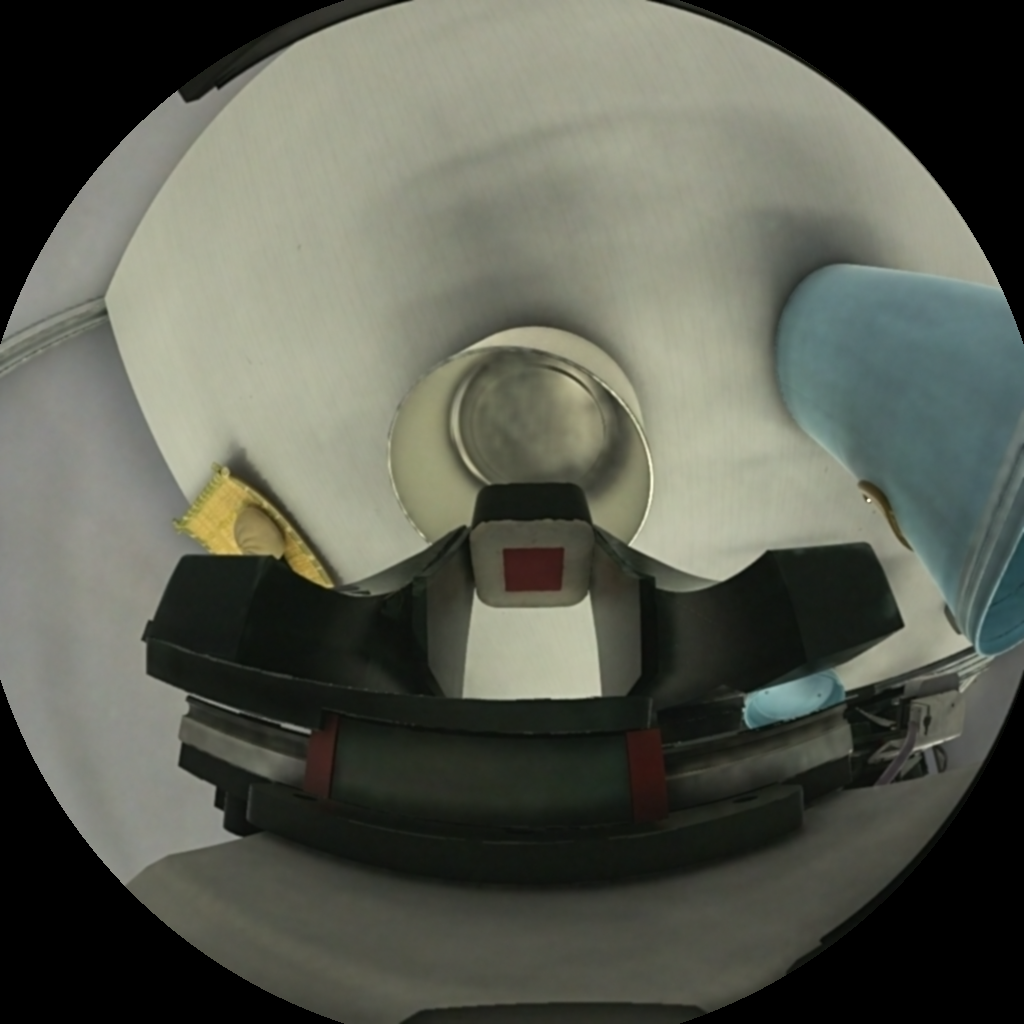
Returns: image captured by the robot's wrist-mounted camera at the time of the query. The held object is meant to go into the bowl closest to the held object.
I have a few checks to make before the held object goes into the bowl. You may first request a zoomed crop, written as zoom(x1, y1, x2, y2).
zoom(240, 210, 840, 810)
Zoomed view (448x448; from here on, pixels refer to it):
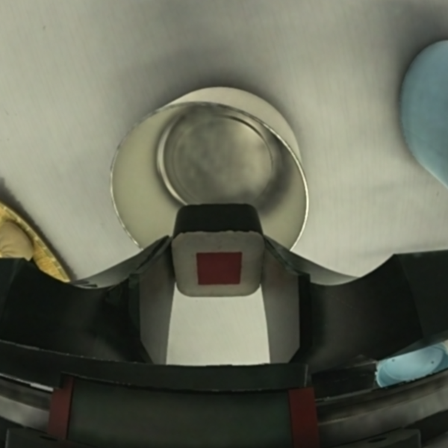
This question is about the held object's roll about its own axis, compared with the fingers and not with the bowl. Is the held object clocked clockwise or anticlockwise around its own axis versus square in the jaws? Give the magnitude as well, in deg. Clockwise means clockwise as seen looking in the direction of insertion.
1 degree clockwise
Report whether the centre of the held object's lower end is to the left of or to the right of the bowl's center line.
right
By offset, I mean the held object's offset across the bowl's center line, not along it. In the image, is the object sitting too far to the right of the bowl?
Yes
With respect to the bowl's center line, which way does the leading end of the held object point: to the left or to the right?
left
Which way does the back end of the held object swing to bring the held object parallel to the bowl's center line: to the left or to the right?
left
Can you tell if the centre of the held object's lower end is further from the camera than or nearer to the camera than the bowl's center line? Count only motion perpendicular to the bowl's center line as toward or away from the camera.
further
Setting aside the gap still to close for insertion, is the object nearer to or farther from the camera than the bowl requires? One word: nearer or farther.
farther
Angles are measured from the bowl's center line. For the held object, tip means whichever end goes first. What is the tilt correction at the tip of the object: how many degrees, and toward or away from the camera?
4° toward the camera
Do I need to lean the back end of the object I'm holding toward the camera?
No.
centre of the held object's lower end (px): [217, 236]
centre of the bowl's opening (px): [202, 207]
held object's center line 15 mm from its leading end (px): [218, 254]
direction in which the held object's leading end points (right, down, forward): [0.02, -0.56, 0.83]
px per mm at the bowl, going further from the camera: 1.5
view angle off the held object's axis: 37 degrees
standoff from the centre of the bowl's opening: 9 mm
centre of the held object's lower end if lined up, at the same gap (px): [198, 216]
